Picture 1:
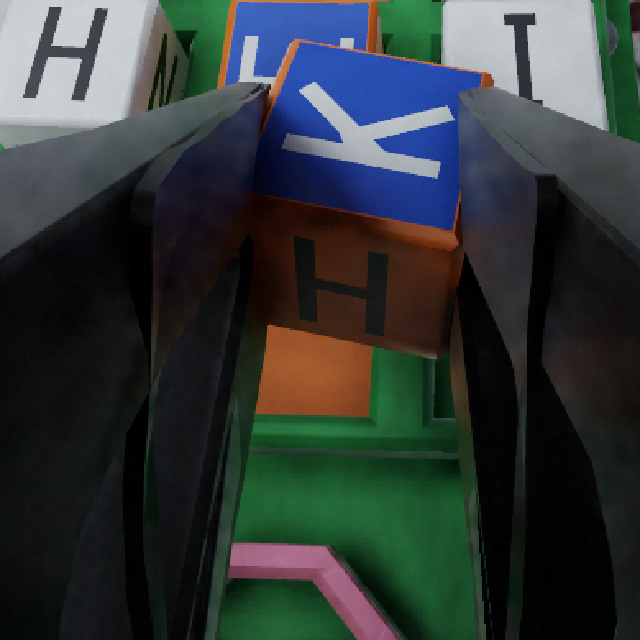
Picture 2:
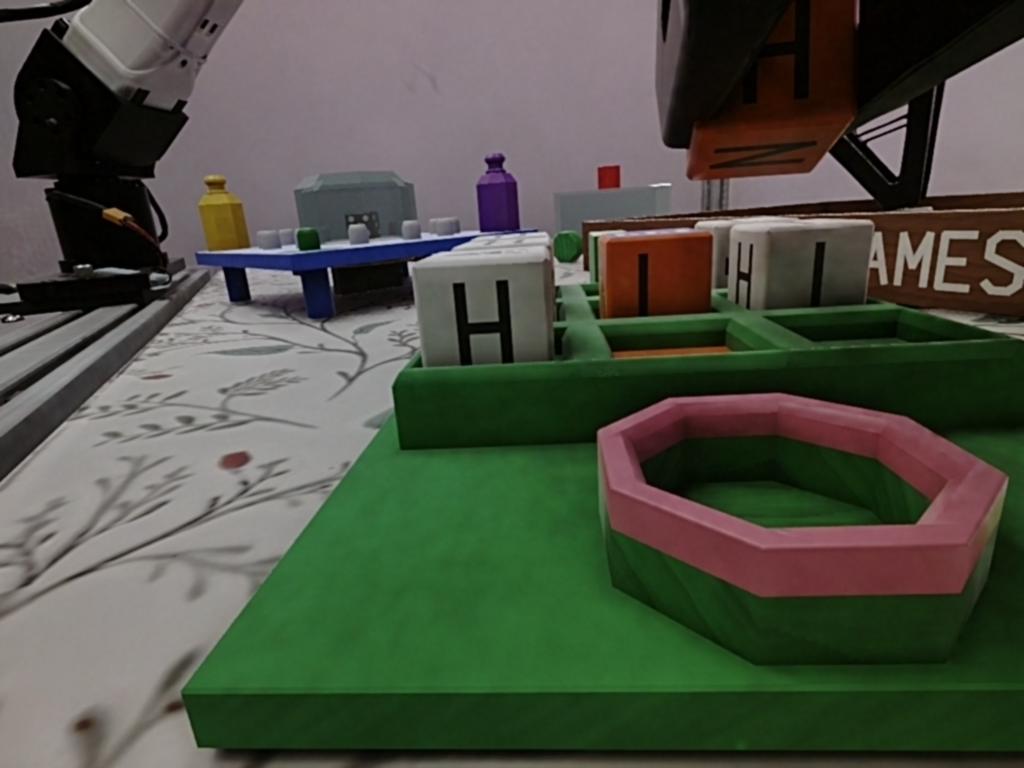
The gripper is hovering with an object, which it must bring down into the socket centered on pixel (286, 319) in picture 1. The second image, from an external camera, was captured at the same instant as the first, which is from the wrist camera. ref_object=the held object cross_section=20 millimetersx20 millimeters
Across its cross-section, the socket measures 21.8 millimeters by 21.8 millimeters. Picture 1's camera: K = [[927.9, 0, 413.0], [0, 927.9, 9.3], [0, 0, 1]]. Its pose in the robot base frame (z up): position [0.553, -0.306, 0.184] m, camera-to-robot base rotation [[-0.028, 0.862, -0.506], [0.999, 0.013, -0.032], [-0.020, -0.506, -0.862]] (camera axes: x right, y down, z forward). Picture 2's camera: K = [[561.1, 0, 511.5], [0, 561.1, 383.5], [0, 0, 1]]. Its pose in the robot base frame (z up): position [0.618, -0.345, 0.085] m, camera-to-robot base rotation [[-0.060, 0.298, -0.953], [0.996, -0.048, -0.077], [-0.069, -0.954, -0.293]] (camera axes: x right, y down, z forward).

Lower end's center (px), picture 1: (365, 254)
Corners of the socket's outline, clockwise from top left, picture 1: (207, 226), (383, 230), (375, 422), (180, 417)
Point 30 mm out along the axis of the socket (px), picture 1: (244, 252)
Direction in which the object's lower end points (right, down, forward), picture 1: [-0.05, 0.73, 0.68]
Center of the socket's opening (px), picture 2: (678, 335)
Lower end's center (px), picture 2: (759, 155)
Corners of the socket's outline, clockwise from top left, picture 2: (599, 325), (730, 318), (782, 349), (613, 357)
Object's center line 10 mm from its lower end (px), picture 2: (761, 88)
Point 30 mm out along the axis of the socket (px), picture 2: (682, 135)
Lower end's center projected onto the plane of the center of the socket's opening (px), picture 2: (749, 330)
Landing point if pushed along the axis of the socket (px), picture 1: (379, 312)
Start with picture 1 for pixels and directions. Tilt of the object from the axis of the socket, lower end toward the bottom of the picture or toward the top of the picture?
Down
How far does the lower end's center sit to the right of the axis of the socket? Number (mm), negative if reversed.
11.6
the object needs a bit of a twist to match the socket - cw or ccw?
ccw
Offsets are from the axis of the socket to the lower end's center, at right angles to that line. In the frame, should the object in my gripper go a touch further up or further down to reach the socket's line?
down
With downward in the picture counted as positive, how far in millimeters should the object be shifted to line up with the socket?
+0.8 mm
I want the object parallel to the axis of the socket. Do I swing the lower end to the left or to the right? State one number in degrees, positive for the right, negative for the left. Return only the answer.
4
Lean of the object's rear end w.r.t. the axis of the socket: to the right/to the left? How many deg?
Right, 4 degrees
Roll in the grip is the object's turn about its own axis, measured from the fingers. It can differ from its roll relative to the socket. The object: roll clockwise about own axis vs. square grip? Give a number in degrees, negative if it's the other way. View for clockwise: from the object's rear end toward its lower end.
12
